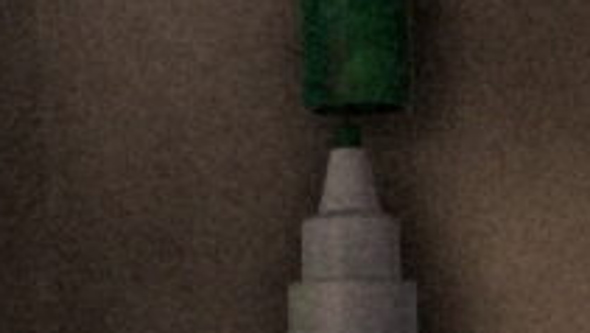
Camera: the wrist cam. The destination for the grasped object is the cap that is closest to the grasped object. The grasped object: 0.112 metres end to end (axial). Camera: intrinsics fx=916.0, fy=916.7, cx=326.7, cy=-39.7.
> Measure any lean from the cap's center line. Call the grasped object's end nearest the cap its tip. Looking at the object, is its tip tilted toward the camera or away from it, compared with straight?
away
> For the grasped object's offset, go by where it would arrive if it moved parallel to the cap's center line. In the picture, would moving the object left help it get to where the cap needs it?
No
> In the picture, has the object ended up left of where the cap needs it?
Yes
